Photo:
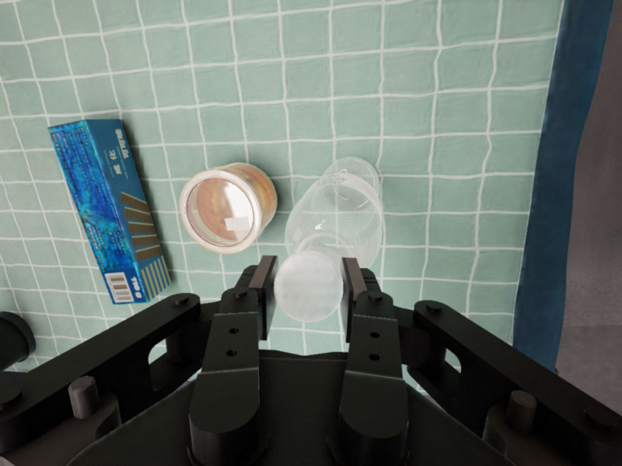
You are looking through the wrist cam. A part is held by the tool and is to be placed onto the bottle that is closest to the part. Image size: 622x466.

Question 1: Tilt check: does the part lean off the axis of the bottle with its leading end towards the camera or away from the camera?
away
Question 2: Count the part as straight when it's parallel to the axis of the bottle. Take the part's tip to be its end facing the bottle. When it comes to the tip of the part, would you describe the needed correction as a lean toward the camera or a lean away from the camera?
Toward
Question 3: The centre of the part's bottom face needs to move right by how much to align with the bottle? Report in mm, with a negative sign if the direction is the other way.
3
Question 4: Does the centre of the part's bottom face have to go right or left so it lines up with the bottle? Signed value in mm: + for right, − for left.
3
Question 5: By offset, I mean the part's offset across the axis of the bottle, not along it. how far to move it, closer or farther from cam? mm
closer, 4 mm
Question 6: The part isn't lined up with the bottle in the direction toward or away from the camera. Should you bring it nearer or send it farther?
Nearer
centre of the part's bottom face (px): (308, 282)
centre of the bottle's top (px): (320, 271)
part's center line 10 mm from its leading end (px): (308, 286)
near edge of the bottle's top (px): (329, 248)
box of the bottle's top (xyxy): [294, 246, 347, 295]
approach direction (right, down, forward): [0.18, -0.33, 0.93]
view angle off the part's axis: 10 degrees
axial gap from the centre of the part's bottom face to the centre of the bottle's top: 8 mm
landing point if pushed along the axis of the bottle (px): (311, 275)
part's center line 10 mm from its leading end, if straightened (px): (304, 293)
